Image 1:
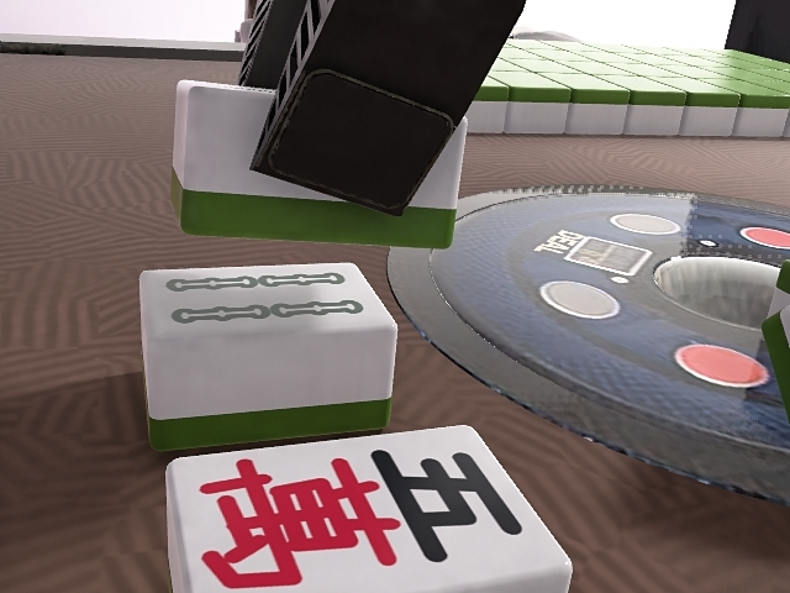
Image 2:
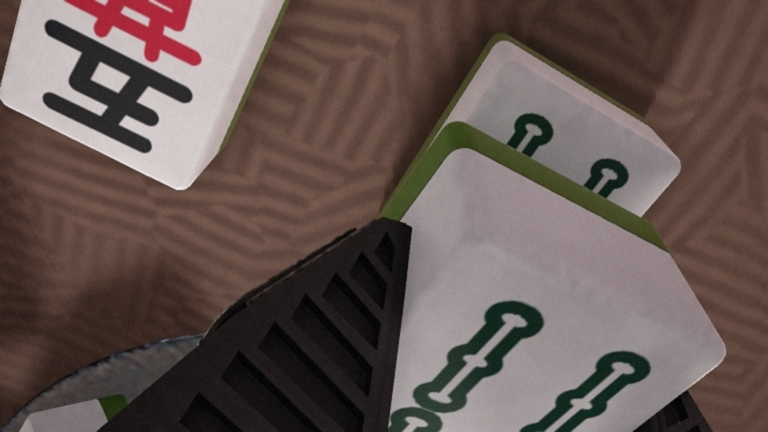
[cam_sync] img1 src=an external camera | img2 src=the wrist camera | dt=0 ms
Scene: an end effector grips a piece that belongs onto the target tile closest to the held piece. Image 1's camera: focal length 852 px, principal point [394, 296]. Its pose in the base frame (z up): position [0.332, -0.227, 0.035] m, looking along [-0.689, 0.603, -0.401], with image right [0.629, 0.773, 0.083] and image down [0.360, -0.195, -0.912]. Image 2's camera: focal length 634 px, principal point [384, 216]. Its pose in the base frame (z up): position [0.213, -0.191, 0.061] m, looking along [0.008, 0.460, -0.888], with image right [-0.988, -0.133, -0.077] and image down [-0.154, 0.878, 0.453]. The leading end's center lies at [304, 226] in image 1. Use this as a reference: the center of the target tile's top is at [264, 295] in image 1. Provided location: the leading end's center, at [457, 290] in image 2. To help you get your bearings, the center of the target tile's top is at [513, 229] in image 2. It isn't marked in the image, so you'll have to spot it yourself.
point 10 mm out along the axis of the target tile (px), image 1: [265, 251]
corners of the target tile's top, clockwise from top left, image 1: [138, 267], [356, 259], [402, 325], [145, 341]
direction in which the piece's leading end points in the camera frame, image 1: [-0.11, 0.96, 0.24]
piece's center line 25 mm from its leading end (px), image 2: [480, 428]
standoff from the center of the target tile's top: 18 mm
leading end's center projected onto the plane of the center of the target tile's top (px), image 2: [455, 233]
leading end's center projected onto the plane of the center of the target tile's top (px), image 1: [301, 310]
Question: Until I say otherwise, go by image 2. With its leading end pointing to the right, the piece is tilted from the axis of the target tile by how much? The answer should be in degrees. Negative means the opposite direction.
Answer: -4
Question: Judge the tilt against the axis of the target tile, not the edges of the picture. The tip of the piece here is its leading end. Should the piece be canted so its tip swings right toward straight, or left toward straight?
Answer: Right
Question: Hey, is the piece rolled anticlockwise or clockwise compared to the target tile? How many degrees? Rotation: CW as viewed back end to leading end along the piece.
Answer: clockwise, 1 degree
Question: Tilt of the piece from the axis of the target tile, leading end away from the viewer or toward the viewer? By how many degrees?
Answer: toward, 9 degrees
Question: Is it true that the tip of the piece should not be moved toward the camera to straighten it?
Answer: Yes
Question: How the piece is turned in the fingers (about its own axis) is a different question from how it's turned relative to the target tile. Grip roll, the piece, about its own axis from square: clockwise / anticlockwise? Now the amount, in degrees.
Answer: 0 degrees
